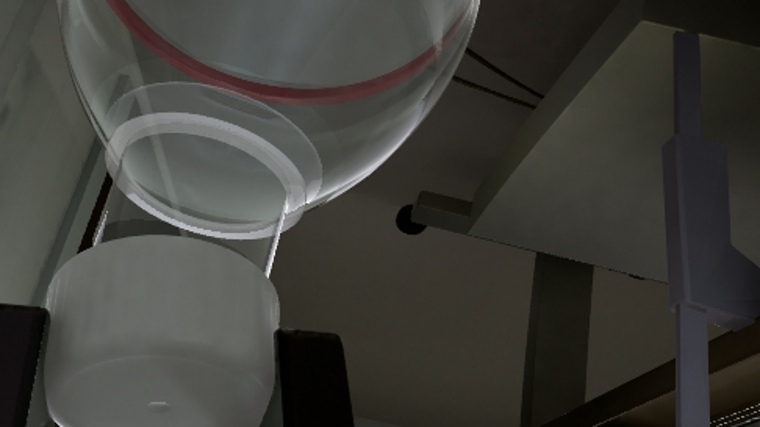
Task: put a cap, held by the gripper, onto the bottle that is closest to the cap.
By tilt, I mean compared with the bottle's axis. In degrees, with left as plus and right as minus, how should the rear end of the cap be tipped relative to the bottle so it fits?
+12°
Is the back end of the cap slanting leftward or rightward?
It slants rightward.
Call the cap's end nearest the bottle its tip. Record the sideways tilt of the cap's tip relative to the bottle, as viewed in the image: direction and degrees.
Left, 12°
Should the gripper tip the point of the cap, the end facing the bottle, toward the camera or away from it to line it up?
Toward the camera
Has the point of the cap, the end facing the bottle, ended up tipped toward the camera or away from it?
Away from it
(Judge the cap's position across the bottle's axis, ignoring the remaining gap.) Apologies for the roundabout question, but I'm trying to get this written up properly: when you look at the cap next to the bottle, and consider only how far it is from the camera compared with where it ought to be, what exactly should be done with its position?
Move it farther from the camera
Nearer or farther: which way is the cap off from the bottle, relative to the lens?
Nearer
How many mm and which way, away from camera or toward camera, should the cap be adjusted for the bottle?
7.0 mm away from the camera.
